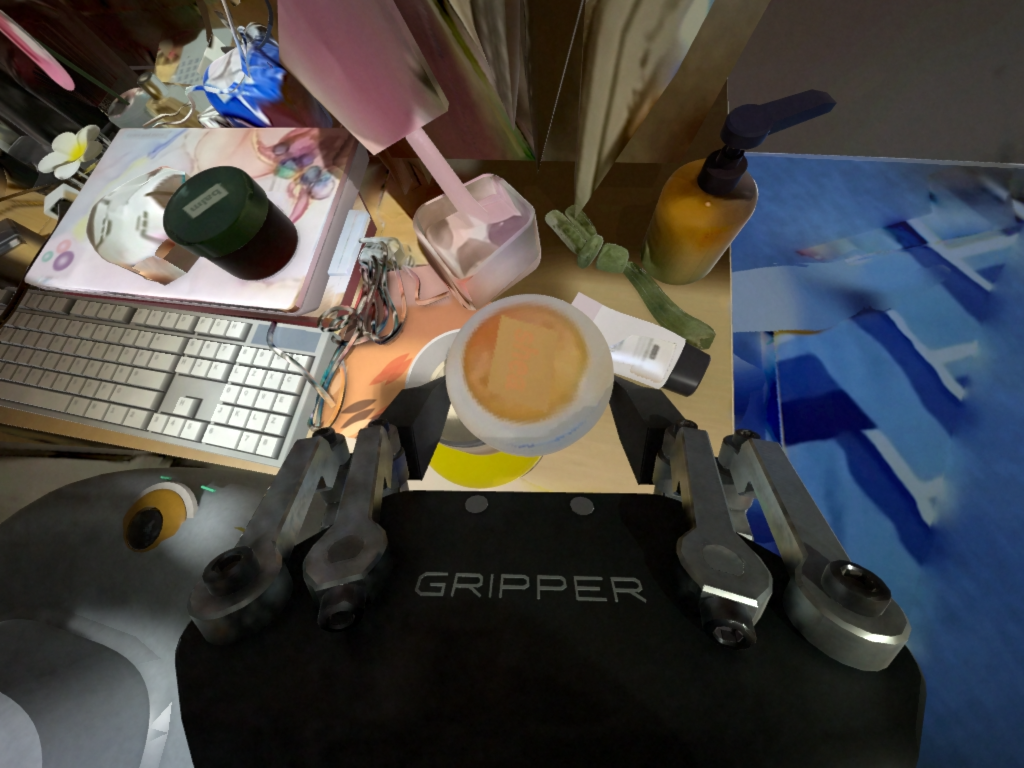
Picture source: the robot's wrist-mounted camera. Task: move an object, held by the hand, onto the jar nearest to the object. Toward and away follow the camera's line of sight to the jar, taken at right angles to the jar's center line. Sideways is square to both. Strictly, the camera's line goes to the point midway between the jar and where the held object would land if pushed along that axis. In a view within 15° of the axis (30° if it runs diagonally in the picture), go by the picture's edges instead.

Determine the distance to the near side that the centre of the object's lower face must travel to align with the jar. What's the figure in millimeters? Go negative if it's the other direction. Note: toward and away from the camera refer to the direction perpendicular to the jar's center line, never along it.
-20

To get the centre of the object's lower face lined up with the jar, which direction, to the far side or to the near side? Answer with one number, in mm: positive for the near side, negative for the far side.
-20

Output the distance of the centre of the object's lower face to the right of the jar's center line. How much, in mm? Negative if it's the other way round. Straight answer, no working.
28

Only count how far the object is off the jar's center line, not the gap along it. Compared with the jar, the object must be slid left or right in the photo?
Left

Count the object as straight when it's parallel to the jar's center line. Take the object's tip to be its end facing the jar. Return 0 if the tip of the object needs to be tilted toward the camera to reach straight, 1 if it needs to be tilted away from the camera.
0

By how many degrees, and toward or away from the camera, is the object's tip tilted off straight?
2.9 degrees, away from the camera.

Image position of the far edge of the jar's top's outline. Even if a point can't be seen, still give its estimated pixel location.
[435, 337]

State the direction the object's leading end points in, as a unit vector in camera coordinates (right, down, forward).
[0.05, 0.27, 0.96]

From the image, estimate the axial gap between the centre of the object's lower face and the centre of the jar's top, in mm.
13

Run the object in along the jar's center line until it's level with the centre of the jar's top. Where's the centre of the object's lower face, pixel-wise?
[530, 386]

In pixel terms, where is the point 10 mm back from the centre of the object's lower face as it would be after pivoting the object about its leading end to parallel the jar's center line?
[526, 372]

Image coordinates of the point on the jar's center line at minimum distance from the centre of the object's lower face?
[455, 375]

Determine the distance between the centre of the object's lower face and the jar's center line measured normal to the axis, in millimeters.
34
